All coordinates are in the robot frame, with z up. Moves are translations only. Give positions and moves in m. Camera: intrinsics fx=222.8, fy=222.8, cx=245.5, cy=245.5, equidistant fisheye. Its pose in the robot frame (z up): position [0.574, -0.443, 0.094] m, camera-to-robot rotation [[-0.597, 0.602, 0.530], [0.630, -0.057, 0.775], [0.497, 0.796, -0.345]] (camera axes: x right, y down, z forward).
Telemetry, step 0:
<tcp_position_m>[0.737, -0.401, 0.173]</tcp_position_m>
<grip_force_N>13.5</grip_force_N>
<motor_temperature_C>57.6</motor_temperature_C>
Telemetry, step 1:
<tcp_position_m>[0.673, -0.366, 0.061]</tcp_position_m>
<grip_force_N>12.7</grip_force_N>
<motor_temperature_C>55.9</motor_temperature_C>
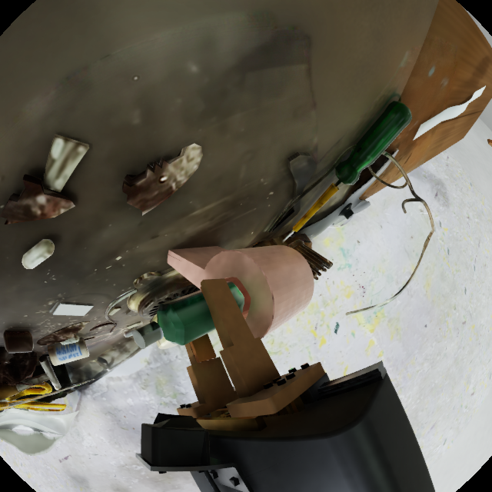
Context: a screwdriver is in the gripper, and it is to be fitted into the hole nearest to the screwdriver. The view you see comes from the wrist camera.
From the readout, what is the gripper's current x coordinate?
0.673

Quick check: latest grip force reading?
12.7 N

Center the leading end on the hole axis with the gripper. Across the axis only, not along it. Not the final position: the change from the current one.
[0.003, 0.000, 0.000]

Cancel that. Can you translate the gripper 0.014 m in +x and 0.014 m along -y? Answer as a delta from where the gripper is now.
[0.014, -0.014, 0.000]
